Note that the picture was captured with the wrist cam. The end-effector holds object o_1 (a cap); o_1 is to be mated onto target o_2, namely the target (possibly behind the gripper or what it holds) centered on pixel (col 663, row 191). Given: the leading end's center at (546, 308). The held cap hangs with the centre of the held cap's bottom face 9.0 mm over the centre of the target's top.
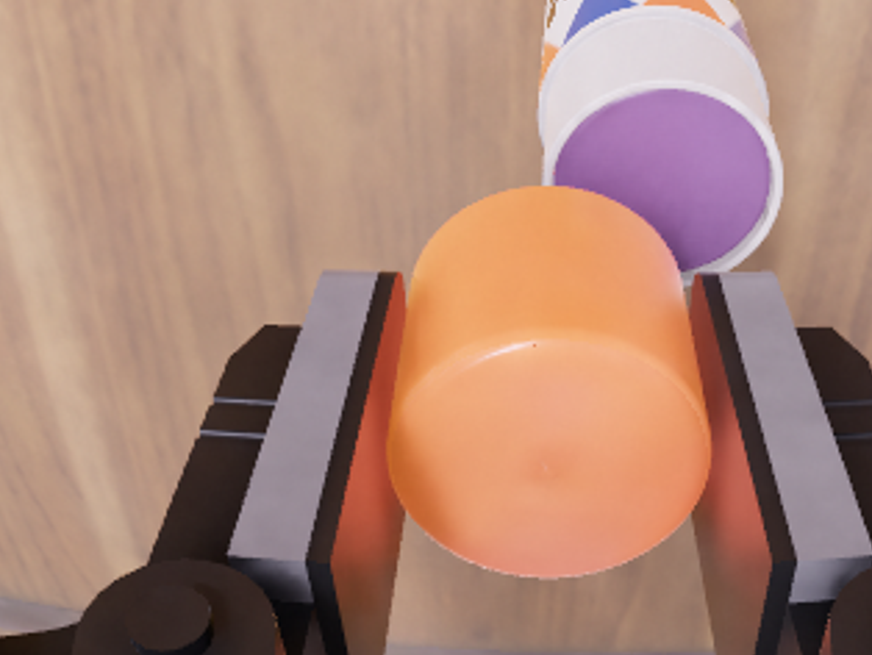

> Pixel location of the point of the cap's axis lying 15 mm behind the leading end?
(548, 399)

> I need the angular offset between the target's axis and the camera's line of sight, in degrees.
30

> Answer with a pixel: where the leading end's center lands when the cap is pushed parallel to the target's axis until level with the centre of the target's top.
(548, 258)

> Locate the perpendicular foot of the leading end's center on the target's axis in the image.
(669, 238)

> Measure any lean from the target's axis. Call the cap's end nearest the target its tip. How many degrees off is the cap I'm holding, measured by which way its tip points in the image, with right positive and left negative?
-2°

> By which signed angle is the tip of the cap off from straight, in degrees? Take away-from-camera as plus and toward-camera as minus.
+4°

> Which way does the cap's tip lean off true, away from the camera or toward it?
Away

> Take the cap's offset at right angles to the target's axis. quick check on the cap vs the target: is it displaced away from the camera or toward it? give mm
away from the camera, 7.7 mm

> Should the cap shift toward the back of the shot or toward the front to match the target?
Toward the front

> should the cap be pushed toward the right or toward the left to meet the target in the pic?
toward the right

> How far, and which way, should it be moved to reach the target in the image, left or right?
12.2 mm right
